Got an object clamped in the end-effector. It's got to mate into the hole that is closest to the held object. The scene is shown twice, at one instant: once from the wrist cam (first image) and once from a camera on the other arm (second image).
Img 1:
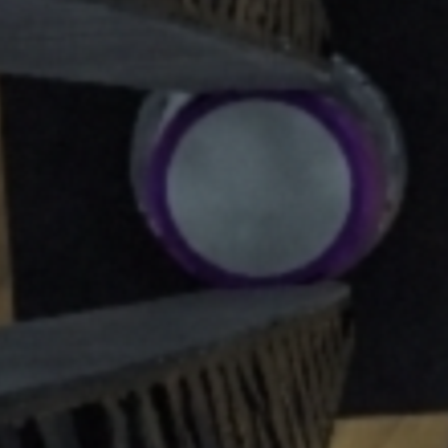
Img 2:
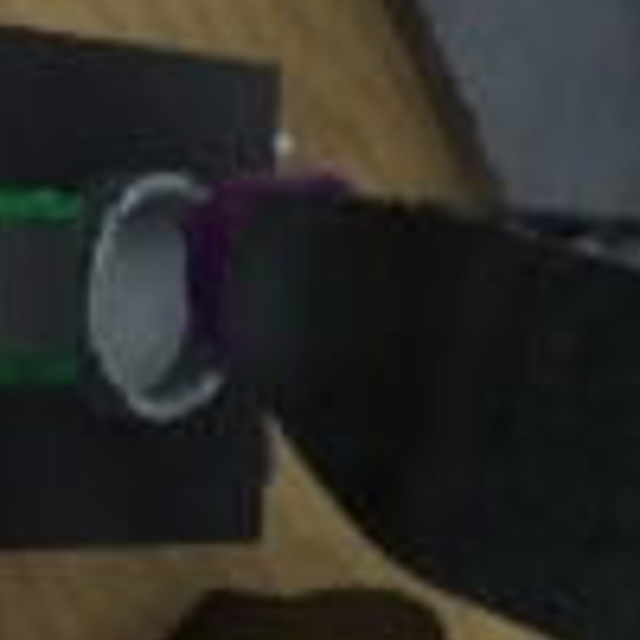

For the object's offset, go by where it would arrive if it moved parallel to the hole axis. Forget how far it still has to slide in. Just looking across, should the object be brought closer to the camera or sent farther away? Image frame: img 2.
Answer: closer
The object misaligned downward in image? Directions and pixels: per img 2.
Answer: No
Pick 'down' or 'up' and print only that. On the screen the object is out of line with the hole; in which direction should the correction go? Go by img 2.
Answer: down
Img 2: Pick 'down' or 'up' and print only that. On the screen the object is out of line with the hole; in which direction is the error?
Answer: up
